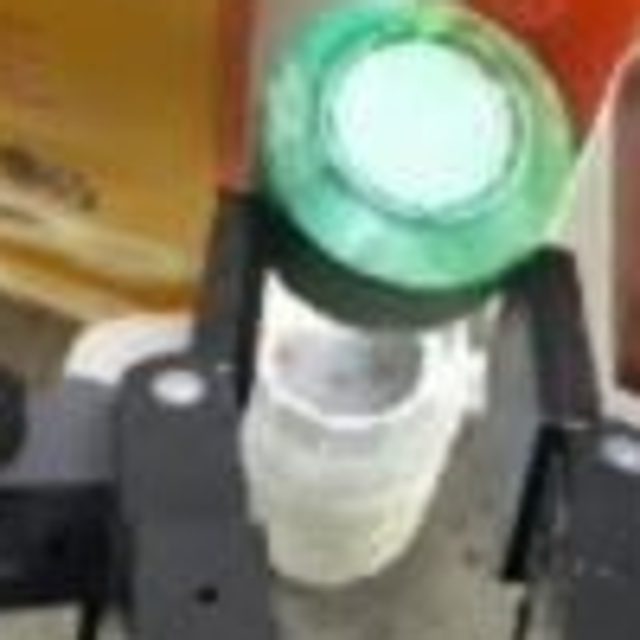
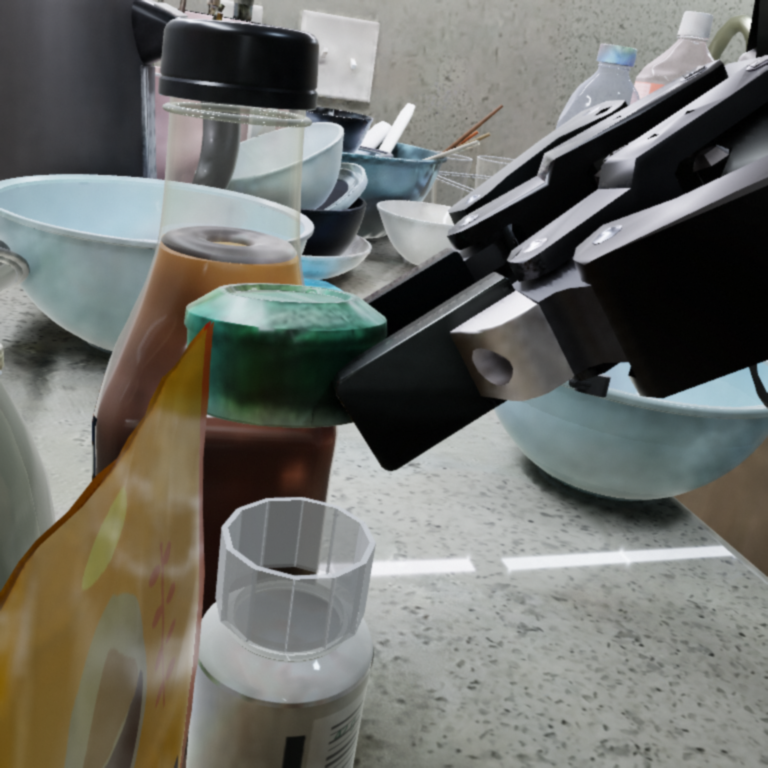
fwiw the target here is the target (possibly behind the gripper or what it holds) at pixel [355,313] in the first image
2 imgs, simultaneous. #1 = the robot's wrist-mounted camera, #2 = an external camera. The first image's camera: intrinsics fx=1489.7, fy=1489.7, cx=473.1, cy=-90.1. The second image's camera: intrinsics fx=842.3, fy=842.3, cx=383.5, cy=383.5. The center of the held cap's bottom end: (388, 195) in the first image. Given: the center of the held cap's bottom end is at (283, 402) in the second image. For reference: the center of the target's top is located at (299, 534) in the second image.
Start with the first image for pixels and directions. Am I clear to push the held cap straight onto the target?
Not yet. Swing the held cap's top 7.7° to the left and 3.0° nearer to the camera, pivoting on its leading end. Move the held cap 2.0 mm to the left and 6.6 mm nearer to the camera. Then slide it straight on.
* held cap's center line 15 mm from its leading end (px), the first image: (413, 146)
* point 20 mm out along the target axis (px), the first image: (362, 266)
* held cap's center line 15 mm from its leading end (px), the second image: (286, 331)
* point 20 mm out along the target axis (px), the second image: (309, 452)
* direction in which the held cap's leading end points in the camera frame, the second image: [-0.07, 0.97, 0.24]
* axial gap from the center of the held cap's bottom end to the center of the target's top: 30.1 mm
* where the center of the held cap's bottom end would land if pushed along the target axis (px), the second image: (269, 528)
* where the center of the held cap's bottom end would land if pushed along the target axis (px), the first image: (375, 273)
